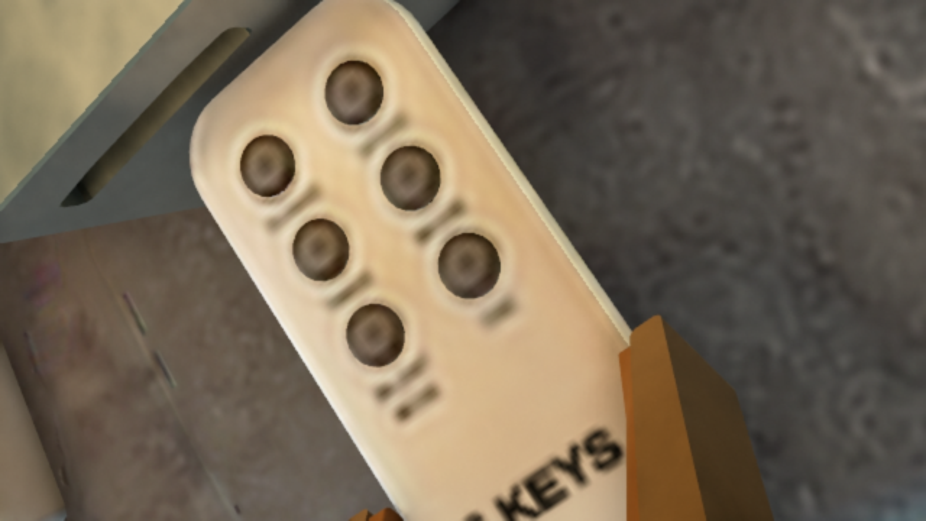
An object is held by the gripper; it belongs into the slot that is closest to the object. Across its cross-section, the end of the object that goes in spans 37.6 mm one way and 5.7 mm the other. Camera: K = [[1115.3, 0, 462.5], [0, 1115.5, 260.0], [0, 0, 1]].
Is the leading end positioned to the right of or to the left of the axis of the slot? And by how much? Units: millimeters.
right, 17.8 mm
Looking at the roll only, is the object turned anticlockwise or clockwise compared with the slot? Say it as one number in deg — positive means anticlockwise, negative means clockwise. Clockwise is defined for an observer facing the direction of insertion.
-7
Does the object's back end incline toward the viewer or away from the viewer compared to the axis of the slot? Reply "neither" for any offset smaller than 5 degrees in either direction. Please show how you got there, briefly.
If it were straight, the object would be seen about 69° from end-on
It's seen about 67° from end-on
Its back end leans 69 - 67 = 2° toward the viewer, so its leading end points away from the viewer
Final answer: neither
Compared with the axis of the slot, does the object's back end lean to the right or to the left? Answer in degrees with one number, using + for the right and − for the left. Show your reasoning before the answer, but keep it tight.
Leading end at [268, 54]
50 mm back along its center line: [479, 374]
If it were straight, that would be at [486, 370]
The difference has a component of 8.4 px to the left
At about 8.03 px/mm, that's 8.4 / 8.03 = 1.0 mm
Its back end leans asin(1.0 / 50) = 1° that way, so its leading end points to the right
Final answer: -1
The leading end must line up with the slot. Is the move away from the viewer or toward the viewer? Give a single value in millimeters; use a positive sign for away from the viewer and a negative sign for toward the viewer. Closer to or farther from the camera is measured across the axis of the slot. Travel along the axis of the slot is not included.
4.3
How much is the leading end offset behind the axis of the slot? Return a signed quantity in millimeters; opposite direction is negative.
-4.3
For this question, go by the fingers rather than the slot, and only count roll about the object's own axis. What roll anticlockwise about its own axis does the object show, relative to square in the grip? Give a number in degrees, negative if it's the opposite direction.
-6
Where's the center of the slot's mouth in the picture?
[150, 121]
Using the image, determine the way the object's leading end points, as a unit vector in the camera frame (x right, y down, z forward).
[-0.55, -0.82, 0.16]
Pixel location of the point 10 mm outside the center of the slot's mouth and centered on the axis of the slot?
[190, 182]
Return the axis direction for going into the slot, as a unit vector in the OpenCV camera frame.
[-0.57, -0.81, 0.13]
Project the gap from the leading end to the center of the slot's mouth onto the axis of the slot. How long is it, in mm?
2.6 mm
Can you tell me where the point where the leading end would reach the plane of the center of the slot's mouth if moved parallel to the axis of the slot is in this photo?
[257, 38]
